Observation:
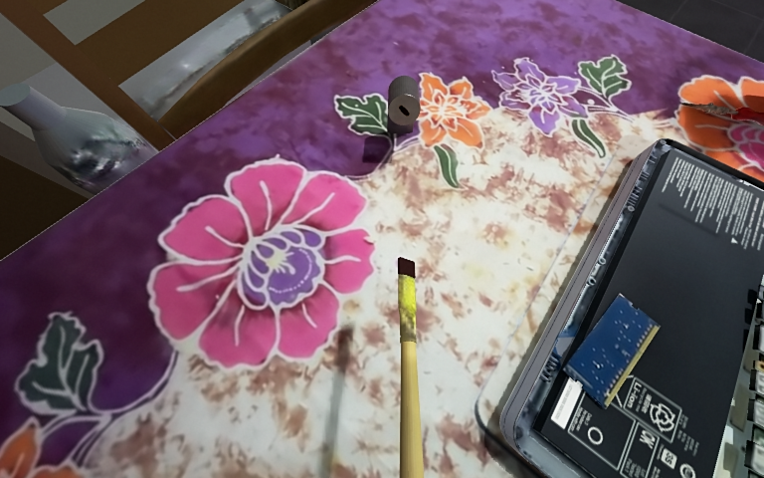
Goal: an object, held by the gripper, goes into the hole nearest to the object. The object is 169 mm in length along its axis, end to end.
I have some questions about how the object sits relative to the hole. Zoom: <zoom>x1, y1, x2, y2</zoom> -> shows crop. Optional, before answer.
<zoom>230, 90, 600, 460</zoom>
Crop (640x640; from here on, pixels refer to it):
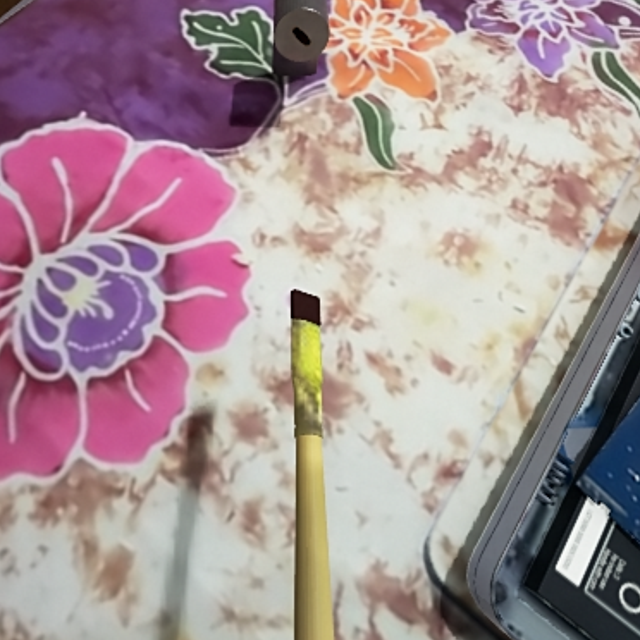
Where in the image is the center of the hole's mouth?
(301, 36)
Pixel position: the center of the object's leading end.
(305, 293)
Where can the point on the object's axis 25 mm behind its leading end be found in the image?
(307, 375)
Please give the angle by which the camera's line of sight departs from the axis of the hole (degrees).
31 degrees
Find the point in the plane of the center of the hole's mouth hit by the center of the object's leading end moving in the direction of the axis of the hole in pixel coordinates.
(297, 30)
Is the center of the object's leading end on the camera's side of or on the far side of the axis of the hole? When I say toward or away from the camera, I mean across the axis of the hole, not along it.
camera's side
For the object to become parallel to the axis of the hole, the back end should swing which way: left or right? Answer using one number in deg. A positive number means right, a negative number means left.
0
